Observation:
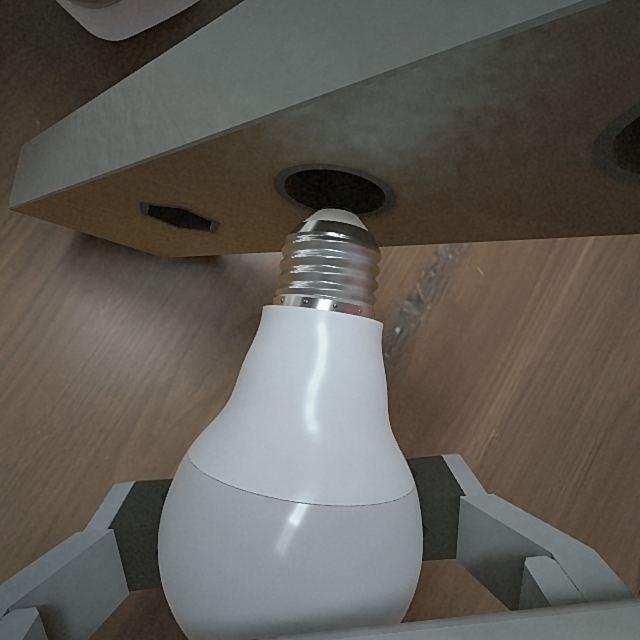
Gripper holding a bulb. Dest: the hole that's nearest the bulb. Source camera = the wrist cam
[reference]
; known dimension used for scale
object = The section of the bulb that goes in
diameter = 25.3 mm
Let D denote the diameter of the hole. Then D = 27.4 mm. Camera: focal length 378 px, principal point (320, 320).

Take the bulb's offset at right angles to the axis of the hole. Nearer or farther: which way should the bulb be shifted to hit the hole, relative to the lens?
Farther
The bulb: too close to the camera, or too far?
Too close
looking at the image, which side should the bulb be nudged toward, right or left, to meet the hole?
left
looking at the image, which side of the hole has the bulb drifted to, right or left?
right
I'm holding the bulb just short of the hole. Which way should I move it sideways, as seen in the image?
Left.
